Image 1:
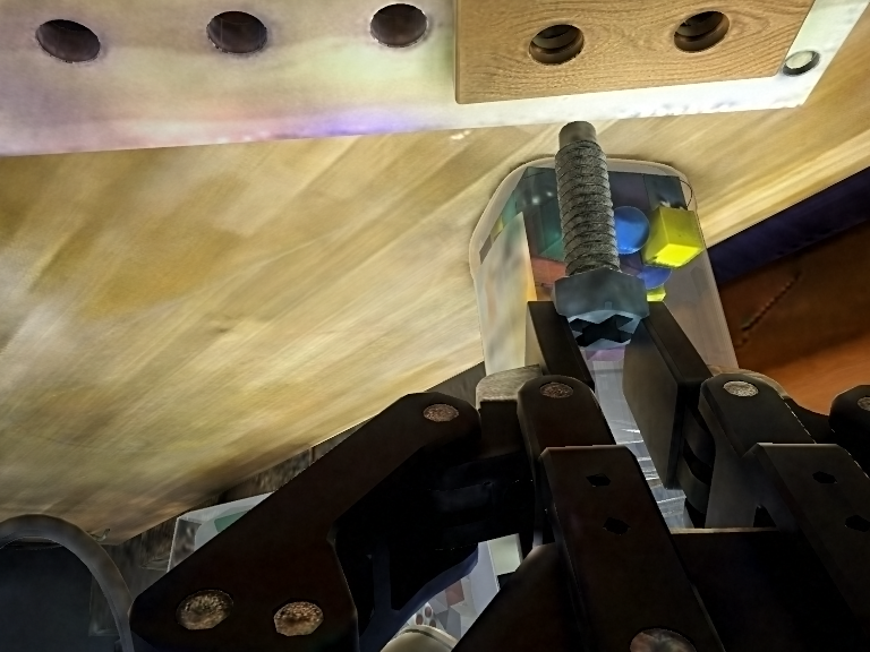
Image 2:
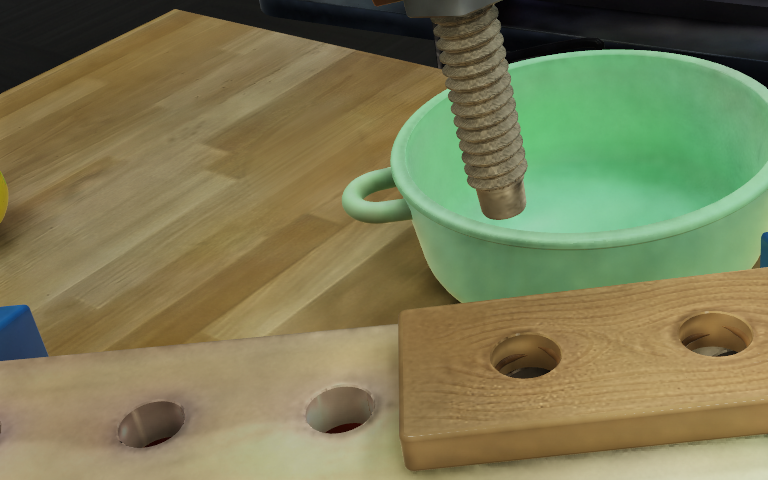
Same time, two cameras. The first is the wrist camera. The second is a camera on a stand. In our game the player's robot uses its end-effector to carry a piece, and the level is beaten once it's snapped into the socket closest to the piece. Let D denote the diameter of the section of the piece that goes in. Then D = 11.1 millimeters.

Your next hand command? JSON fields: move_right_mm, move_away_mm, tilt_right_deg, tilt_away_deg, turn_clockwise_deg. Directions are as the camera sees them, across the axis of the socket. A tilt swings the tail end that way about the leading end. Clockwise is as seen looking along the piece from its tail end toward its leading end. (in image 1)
{"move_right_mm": -0.5, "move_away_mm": 5.3, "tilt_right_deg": 4, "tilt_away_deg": 3, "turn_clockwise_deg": 0}
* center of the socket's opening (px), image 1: (557, 45)
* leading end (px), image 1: (576, 131)
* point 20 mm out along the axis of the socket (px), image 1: (570, 109)
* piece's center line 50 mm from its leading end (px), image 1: (598, 327)
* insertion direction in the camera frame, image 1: [-0.10, -0.90, 0.41]
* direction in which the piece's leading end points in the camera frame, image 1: [-0.01, -0.89, 0.45]
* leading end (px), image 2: (504, 209)
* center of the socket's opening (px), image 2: (525, 354)
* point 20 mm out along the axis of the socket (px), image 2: (517, 271)
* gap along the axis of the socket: 30 mm
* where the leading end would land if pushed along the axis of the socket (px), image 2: (518, 338)
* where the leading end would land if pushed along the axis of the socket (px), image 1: (555, 30)
